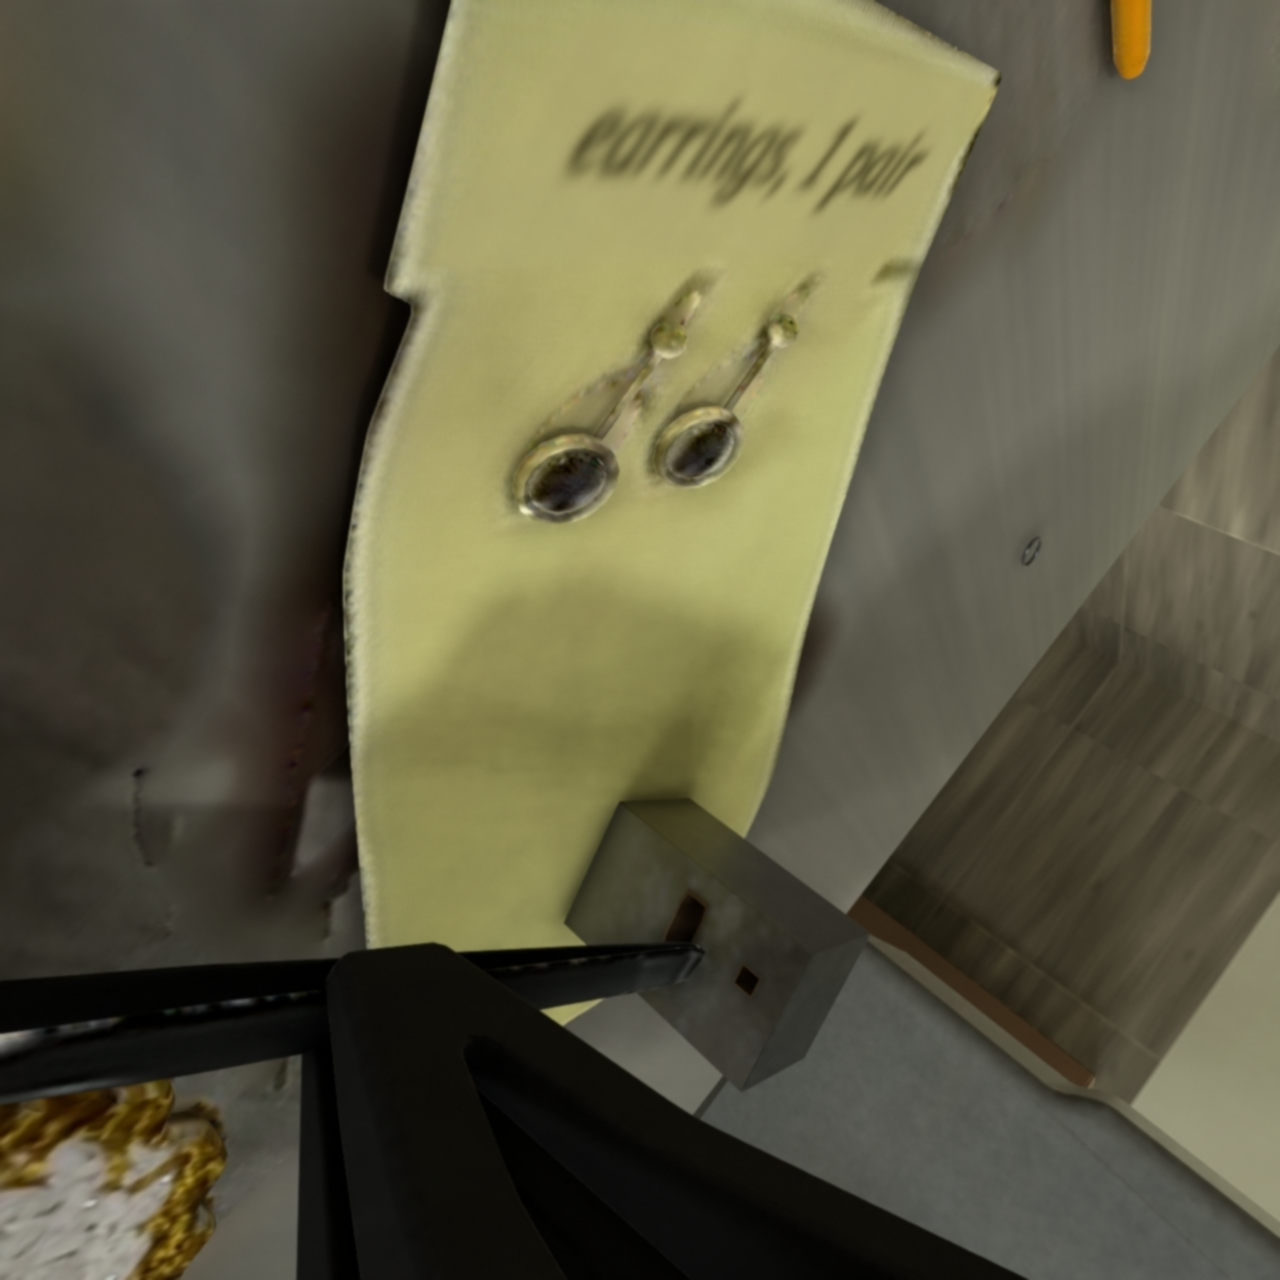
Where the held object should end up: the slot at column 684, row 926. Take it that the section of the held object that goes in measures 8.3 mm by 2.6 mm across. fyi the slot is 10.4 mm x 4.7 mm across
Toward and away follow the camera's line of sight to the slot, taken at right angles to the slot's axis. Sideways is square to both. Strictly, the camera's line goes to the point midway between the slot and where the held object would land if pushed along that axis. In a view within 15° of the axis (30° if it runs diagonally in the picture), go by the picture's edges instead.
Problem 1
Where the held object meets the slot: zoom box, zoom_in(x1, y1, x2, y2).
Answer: zoom_in(570, 840, 840, 1110)
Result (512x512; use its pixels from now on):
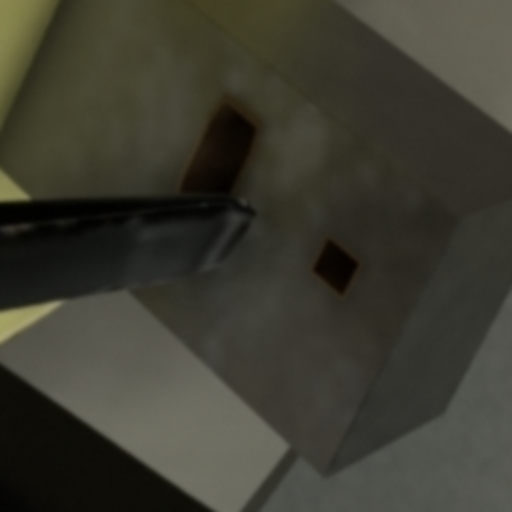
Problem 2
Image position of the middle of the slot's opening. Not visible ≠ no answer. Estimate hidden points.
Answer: (216, 164)
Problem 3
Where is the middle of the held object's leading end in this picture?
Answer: (231, 232)
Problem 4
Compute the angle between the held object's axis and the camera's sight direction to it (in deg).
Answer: 34.9 deg
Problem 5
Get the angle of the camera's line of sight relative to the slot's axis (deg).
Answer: 36.1 deg
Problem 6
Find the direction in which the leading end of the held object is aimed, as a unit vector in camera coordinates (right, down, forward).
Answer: [0.61, 0.20, 0.77]
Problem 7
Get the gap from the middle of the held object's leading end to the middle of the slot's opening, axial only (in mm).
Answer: 5 mm
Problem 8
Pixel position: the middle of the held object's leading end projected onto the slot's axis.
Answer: (180, 174)
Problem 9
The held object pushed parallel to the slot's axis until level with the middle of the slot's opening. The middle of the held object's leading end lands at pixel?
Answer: (267, 221)
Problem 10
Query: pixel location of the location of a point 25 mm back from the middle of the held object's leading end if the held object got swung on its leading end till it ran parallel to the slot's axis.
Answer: (35, 295)
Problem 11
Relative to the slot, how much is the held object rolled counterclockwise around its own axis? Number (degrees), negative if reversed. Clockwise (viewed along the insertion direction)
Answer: -8.0
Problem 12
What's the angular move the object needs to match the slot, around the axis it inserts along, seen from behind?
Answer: 8.0 degrees counterclockwise
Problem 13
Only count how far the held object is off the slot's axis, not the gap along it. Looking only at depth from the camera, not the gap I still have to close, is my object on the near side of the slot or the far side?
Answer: It's on the near side.
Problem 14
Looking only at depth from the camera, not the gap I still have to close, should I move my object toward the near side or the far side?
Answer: Toward the far side.
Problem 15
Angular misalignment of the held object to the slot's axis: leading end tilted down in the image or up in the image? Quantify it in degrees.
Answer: down, 6.1 deg
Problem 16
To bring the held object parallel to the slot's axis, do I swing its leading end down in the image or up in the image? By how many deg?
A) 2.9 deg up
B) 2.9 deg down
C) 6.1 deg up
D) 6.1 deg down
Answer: C
